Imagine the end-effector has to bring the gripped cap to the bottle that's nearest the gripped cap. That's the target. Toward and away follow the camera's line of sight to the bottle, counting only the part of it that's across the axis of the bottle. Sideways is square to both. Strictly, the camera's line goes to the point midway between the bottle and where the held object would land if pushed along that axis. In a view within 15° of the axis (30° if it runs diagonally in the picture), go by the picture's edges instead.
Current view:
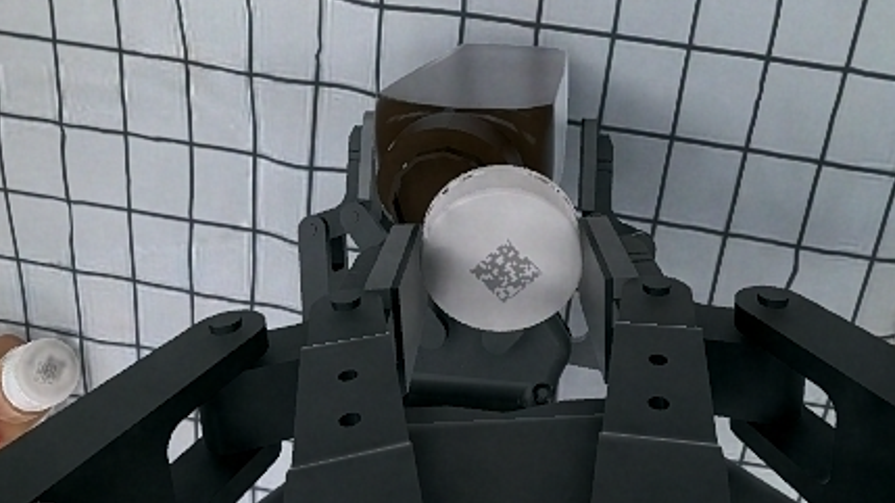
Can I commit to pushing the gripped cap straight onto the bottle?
No. Swing the gripped cap's rear end 9 deg to the left, pivoting on its leading end. Move the gripped cap 17.1 mm to the left and 10.2 mm away from the viewer. Then guide it straight on.
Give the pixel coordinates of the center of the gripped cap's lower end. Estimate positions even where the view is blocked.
[501, 236]
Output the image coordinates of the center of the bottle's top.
[444, 207]
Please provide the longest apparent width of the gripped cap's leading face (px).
157
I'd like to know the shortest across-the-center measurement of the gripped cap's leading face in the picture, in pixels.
138
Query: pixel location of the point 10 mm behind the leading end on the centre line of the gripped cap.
[501, 258]
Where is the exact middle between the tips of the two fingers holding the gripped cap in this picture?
[502, 268]
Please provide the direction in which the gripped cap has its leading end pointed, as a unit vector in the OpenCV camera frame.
[-0.04, -0.35, 0.94]
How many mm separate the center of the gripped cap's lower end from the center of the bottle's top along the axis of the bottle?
23.7 mm
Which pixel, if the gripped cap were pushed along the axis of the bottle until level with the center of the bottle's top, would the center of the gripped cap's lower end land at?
[512, 200]
